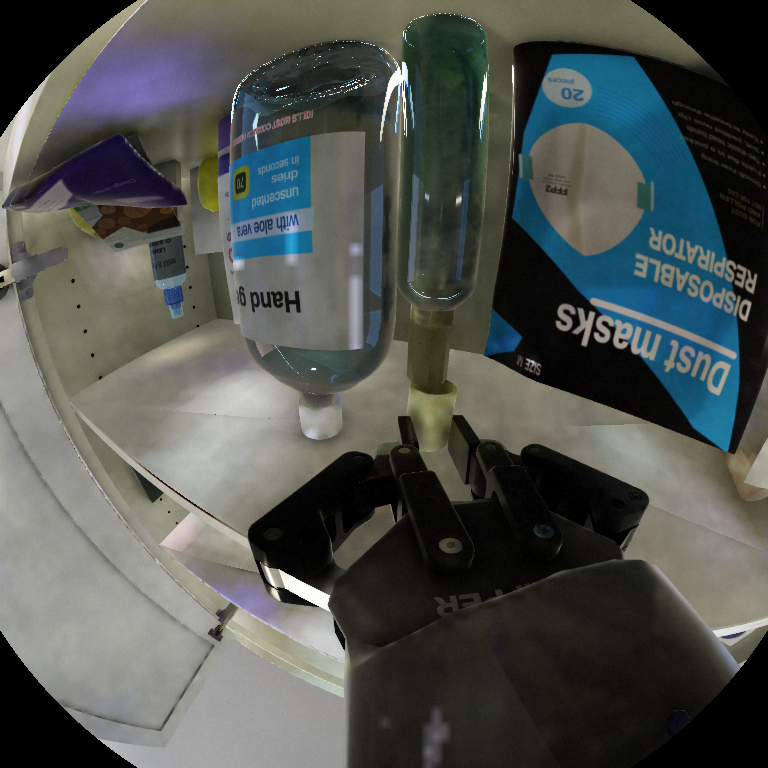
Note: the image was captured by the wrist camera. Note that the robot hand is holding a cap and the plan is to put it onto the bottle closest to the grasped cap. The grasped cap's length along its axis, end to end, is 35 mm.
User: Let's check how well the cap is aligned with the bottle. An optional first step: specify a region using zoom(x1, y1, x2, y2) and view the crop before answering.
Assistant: zoom(370, 350, 490, 470)
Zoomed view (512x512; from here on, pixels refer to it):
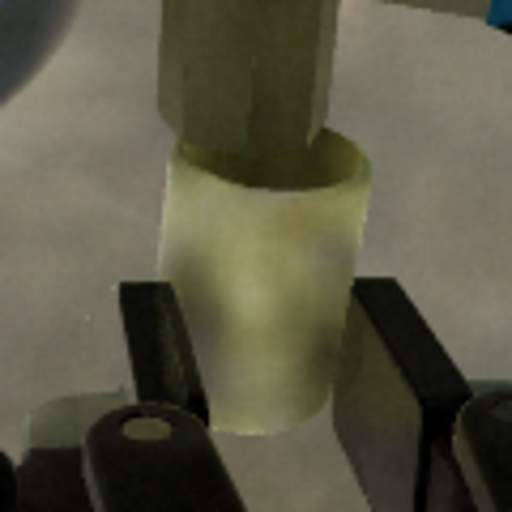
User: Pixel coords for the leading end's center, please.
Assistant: [273, 149]
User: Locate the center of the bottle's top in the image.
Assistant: [242, 115]
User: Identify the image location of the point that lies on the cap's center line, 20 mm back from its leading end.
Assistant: [256, 291]
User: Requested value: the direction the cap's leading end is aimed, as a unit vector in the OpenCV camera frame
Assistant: [0.03, -0.91, -0.42]
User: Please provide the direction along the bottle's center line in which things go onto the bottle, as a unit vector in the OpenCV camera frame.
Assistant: [0.00, -0.87, -0.49]
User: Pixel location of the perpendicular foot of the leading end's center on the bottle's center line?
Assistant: [240, 136]
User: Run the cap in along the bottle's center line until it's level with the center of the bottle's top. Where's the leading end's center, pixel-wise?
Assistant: [275, 128]
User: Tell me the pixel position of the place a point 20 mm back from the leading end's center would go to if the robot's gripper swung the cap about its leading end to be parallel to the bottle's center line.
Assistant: [259, 284]
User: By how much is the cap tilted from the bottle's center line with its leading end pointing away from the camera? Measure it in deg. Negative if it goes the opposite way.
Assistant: 5
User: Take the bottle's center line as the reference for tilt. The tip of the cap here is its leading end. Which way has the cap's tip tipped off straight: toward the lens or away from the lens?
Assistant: Away from the lens, by 5°.
